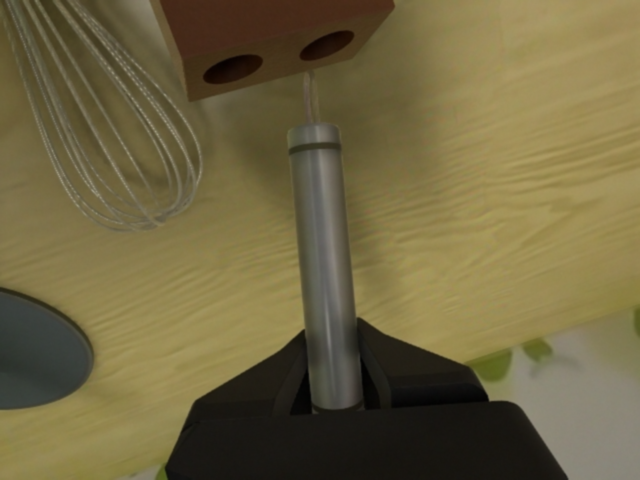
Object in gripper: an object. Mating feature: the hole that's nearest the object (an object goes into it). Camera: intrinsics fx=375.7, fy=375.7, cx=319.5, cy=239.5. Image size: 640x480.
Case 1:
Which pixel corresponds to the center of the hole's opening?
(326, 46)
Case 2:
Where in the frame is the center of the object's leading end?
(308, 70)
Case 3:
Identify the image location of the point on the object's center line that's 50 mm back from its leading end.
(320, 211)
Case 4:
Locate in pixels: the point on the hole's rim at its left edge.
(299, 57)
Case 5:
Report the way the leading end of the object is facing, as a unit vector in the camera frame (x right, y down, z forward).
[-0.09, -1.00, -0.04]
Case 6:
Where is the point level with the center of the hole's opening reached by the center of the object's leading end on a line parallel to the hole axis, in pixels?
(303, 57)
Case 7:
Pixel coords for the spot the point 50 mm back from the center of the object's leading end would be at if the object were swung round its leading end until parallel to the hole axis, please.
(353, 203)
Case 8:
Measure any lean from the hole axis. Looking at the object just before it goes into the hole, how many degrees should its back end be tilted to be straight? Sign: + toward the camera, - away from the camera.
-7°
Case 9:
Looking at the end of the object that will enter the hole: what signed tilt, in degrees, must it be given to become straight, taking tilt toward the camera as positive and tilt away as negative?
7°
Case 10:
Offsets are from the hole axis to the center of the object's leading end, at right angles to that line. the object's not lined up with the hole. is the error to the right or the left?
to the left
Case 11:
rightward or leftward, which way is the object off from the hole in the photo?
leftward
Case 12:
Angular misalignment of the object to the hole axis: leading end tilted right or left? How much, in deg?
Right, 14°
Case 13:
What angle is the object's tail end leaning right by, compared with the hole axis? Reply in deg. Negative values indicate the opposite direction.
-14
